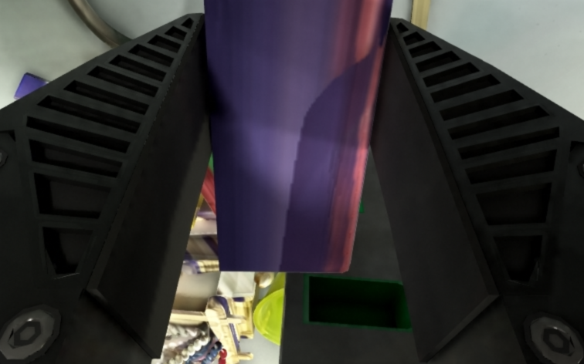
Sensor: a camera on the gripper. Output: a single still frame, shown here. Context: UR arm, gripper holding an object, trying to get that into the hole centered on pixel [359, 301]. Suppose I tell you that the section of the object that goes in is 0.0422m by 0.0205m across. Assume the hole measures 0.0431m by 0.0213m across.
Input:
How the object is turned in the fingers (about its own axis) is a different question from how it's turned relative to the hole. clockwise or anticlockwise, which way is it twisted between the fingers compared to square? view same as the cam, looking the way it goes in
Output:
anticlockwise
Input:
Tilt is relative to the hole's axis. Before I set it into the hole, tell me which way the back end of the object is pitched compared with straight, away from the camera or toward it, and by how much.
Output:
Away from the camera by 7°
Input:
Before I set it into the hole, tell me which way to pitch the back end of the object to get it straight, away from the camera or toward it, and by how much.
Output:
Toward the camera by 7°
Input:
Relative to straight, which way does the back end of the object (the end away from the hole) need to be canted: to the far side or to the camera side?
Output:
Camera side
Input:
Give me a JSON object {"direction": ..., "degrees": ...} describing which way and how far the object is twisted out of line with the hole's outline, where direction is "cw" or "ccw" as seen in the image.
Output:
{"direction": "ccw", "degrees": 5}
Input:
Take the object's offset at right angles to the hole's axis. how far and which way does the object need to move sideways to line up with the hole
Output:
31.5 mm right
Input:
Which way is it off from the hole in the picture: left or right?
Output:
Left
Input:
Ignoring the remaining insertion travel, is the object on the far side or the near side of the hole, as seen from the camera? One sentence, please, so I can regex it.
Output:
It is on the near side.
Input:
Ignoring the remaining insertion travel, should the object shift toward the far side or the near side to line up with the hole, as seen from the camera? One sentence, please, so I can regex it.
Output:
It should shift toward the far side.
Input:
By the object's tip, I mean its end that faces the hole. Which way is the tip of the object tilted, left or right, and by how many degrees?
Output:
Right, 3 degrees
